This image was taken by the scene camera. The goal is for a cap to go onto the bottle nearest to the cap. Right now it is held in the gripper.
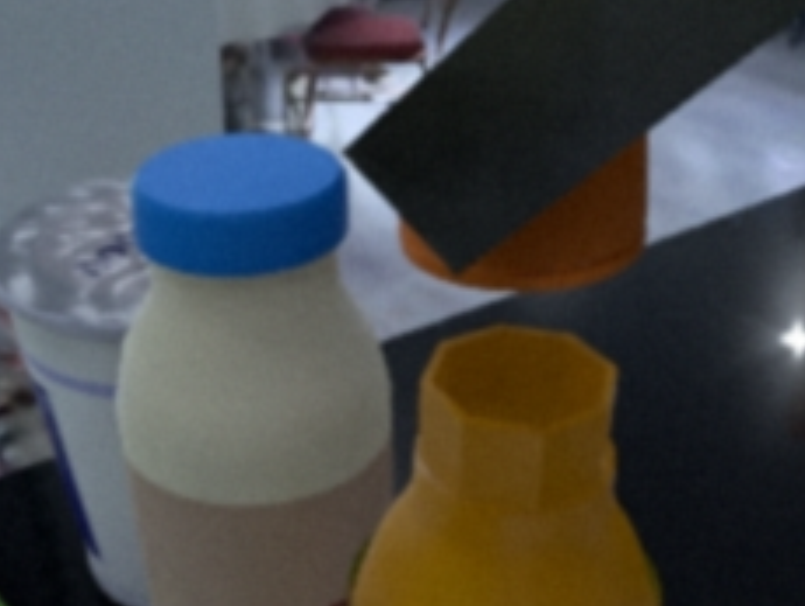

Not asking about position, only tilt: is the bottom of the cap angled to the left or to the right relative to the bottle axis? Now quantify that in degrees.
right, 4°
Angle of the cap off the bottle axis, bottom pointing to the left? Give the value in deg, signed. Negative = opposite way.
-4
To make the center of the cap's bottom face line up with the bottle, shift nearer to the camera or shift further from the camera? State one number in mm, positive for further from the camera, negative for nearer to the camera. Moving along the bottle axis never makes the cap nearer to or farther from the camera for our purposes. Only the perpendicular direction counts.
-6.9
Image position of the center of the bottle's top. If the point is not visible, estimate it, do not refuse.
[520, 375]
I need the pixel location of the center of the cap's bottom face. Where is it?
[523, 238]
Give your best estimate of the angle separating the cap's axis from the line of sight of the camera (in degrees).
65°
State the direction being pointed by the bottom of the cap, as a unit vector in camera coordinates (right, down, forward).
[0.03, 0.90, 0.42]
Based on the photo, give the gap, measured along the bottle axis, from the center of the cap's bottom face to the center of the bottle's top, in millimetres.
16.9 mm
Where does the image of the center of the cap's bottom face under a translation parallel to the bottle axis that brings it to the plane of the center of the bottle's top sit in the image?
[516, 348]
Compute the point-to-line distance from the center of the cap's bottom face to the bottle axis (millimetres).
6.9 mm
